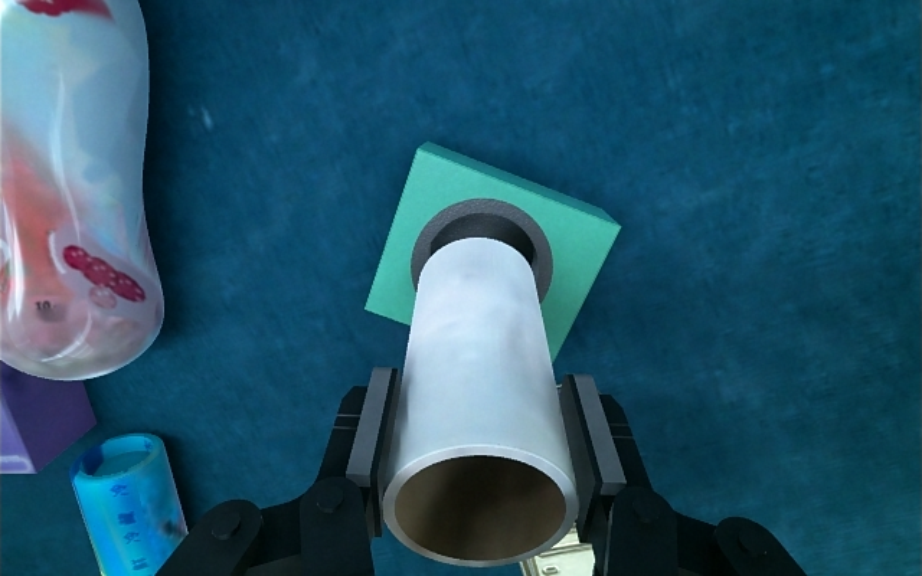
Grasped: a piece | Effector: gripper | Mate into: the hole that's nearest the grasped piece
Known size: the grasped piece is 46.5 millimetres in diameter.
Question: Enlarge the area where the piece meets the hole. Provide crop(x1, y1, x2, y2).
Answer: crop(210, 36, 750, 576)
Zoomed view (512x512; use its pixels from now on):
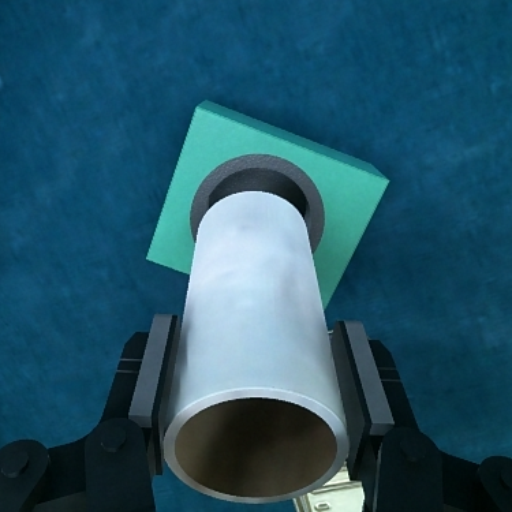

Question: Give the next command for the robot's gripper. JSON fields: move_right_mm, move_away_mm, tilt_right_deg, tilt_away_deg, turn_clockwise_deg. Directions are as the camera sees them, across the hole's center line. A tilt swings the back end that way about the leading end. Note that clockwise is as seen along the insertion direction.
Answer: {"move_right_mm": 1.7, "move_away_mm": -3.1, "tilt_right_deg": -2, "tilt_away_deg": -12, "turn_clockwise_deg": 0}
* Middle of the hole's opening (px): [256, 221]
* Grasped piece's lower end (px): [252, 241]
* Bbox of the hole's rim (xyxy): [203, 168, 311, 271]
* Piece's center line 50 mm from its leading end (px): [253, 323]
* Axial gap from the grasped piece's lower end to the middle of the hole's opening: 17.3 mm
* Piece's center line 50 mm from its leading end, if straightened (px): [249, 296]
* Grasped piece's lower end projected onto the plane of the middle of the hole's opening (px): [252, 227]
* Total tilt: 12.1 deg
